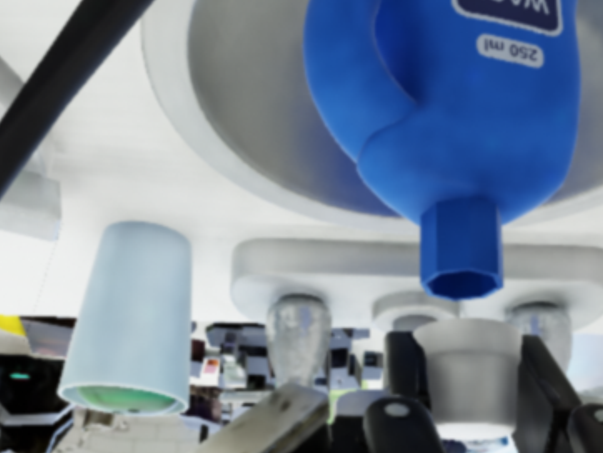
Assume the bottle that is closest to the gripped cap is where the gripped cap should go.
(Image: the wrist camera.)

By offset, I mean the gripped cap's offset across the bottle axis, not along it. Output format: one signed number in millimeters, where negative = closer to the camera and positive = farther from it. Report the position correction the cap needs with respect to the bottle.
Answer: 1.6
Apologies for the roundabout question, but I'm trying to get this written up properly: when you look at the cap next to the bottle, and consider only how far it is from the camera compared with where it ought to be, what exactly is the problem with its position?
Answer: It's too close to the camera
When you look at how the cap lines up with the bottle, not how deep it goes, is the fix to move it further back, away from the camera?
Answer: Yes
